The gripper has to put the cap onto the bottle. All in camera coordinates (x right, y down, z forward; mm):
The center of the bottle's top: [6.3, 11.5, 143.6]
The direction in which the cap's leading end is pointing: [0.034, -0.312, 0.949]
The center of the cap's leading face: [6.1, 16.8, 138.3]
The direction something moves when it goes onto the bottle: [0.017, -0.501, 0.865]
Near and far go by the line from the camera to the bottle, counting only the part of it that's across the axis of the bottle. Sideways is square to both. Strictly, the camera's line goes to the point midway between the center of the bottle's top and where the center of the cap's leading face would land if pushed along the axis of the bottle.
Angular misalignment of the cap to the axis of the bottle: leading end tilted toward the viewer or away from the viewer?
Away
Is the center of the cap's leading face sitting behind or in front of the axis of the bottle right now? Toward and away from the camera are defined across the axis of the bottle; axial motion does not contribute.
Behind
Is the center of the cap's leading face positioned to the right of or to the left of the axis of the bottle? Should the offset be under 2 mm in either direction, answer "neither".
neither
